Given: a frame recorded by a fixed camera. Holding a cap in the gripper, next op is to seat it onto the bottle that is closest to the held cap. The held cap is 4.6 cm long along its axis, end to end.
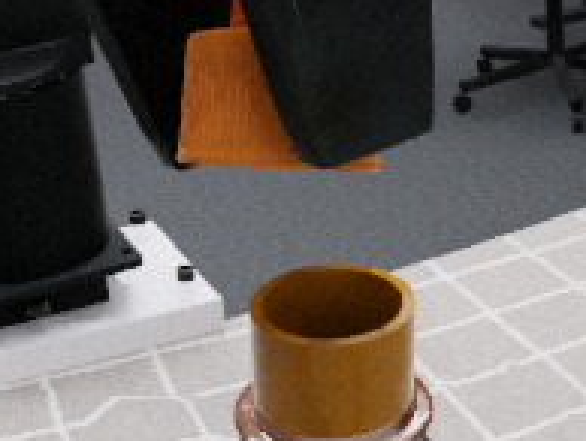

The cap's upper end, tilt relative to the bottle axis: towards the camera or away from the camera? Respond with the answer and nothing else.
Away
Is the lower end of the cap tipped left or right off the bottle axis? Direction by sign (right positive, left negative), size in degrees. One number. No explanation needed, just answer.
-6
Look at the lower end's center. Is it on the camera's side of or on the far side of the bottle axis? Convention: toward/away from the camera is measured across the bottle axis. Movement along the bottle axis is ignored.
Far side
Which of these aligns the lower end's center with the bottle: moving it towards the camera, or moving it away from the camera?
Towards
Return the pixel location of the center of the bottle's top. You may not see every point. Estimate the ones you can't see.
[332, 302]
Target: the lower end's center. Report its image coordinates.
[278, 166]
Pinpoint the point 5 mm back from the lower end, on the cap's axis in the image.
[279, 133]
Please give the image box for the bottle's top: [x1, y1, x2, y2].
[248, 264, 415, 346]
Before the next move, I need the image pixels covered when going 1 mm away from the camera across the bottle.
3.3
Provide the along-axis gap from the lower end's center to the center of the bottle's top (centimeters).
1.7 cm
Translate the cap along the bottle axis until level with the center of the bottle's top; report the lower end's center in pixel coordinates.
[284, 264]
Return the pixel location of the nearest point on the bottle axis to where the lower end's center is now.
[328, 197]
